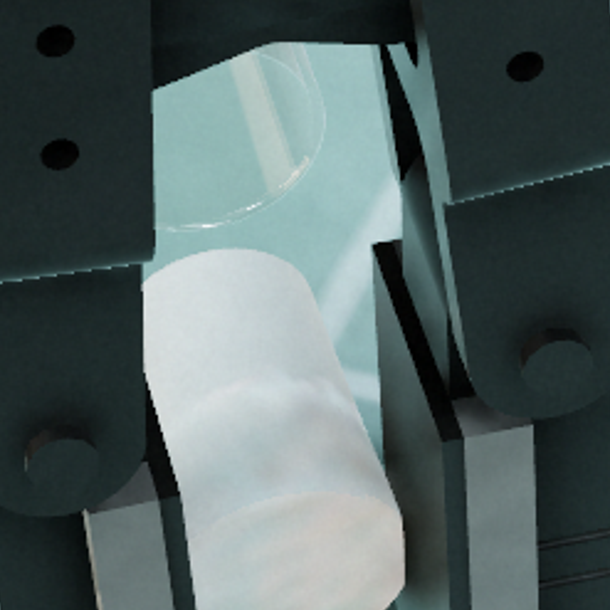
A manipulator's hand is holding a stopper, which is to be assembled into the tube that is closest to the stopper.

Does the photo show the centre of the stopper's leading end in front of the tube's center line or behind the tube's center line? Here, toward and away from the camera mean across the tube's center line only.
Behind
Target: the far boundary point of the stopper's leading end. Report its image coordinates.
(234, 375)
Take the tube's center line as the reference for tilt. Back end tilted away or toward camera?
away
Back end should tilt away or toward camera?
toward
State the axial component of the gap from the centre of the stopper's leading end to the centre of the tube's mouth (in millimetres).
9.1
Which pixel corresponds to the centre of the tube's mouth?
(204, 139)
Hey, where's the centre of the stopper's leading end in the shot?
(214, 313)
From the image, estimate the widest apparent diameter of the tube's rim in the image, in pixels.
227
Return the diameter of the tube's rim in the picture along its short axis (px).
167
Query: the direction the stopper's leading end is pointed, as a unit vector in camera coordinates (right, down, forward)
[-0.24, -0.73, 0.64]
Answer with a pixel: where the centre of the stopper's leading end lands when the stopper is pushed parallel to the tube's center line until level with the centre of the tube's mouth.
(190, 238)
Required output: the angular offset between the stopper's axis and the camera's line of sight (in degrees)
49
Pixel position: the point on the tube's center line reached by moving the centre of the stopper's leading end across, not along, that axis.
(229, 214)
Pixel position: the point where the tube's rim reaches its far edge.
(230, 218)
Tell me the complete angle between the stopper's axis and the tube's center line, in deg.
4
